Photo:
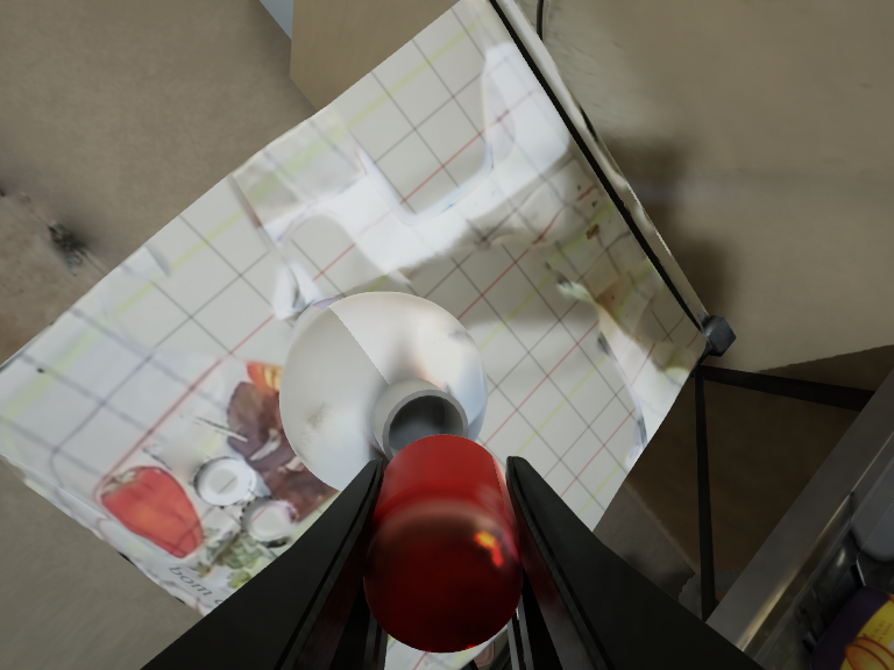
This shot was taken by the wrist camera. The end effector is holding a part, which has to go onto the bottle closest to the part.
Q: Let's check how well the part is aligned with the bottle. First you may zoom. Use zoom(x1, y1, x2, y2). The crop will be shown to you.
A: zoom(320, 300, 630, 610)
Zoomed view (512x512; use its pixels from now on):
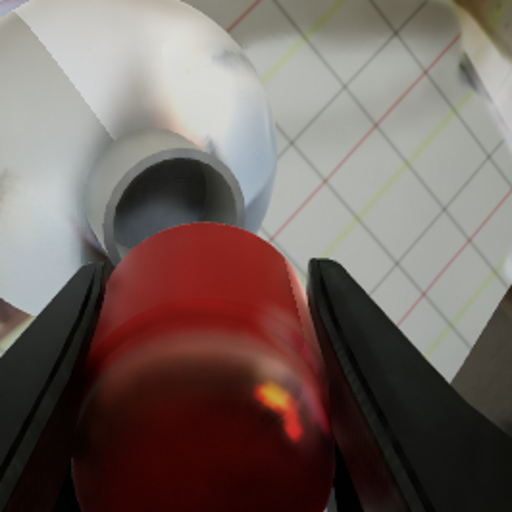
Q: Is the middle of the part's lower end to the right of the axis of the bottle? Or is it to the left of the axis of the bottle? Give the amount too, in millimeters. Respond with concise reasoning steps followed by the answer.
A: Leading end at (204, 315), bottle at (177, 220)
Gap along the axis ≈ 11.7 mm
Pushed straight on, it lands at (178, 282)
Its miss has a component of 1.5 px to the right
Scale that way ≈ 6.38 px/mm
Offset = 1.5 / 6.38 = 0.2 mm
=> right, 0.2 mm
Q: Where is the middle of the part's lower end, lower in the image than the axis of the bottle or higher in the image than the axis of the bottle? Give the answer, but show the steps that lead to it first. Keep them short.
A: Leading end at (204, 315), bottle at (177, 220)
Gap along the axis ≈ 11.7 mm
Pushed straight on, it lands at (178, 282)
Its miss has a component of 62.0 px toward the bottom of the picture
Scale that way ≈ 6.42 px/mm
Offset = 62.0 / 6.42 = 9.7 mm
=> lower
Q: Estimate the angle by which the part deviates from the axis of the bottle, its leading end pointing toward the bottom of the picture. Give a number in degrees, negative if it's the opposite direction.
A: -4
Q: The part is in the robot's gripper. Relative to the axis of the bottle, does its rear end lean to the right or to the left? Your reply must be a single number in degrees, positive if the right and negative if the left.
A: -19
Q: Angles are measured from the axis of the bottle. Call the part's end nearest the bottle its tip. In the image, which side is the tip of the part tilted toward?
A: Right
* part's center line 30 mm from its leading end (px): (204, 483)
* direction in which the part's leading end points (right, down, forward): [-0.01, -0.16, 0.99]
